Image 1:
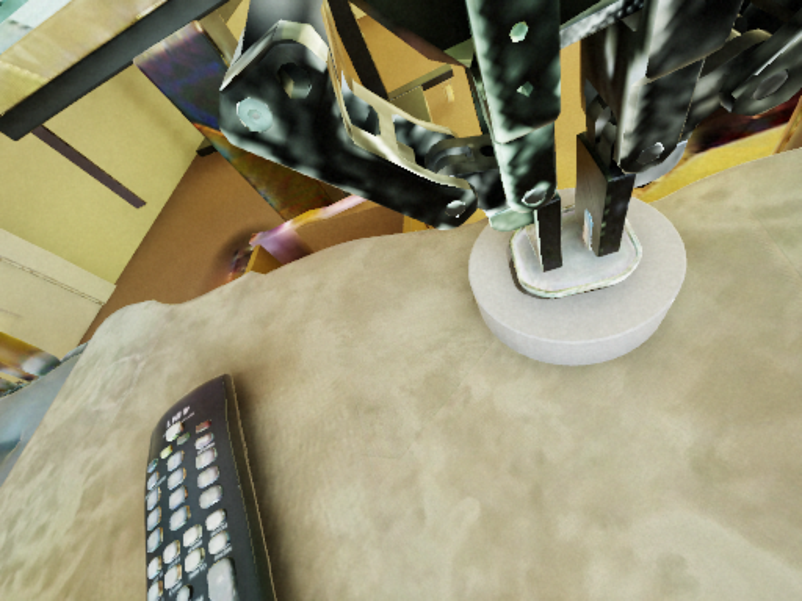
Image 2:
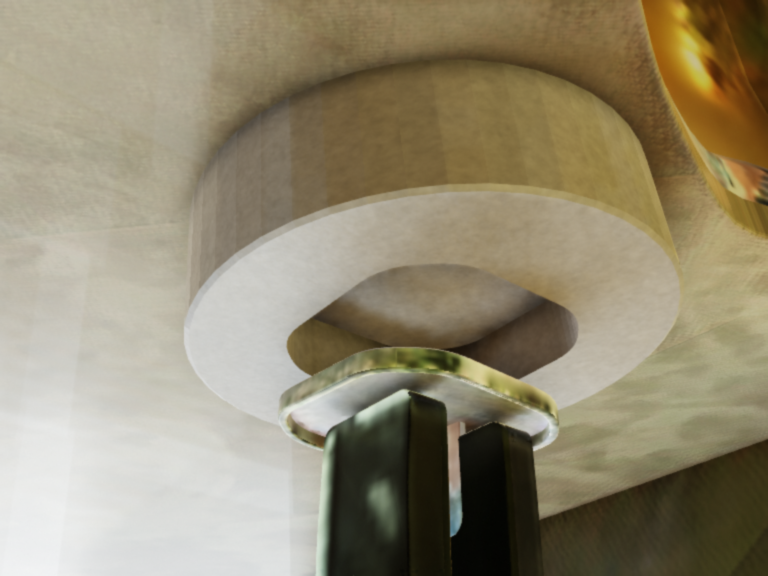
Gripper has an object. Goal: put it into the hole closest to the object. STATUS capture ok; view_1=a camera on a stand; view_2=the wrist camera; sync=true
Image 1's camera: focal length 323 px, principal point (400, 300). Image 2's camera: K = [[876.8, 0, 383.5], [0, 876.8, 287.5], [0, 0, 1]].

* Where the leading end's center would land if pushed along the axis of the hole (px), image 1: (568, 264)

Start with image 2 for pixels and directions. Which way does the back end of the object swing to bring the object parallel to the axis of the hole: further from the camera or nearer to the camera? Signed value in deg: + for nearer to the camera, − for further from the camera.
1

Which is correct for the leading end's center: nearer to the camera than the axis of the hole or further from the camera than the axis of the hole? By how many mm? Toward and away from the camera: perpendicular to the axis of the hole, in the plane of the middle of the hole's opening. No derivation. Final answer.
4 mm further

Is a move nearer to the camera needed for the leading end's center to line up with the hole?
Yes
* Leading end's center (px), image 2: (419, 408)
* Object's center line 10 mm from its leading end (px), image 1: (569, 235)
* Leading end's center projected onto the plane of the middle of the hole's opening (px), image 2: (413, 358)
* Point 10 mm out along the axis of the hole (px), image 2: (442, 401)

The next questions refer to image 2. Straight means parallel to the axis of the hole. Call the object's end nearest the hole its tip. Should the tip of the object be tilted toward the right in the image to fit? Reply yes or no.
no

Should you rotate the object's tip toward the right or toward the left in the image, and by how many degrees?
Toward the left, 6°
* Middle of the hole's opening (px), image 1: (563, 254)
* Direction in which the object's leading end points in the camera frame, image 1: [0.41, 0.42, 0.81]
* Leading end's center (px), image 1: (569, 250)
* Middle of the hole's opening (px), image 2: (434, 344)
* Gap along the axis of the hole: 9 mm
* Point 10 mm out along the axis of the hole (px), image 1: (564, 238)

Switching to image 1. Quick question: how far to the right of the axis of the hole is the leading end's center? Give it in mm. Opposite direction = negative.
2

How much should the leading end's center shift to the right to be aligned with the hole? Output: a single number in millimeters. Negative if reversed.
-2

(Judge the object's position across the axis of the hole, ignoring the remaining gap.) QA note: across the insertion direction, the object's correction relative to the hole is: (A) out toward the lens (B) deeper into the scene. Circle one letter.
B

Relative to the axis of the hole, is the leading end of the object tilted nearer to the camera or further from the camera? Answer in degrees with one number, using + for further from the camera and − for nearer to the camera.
5
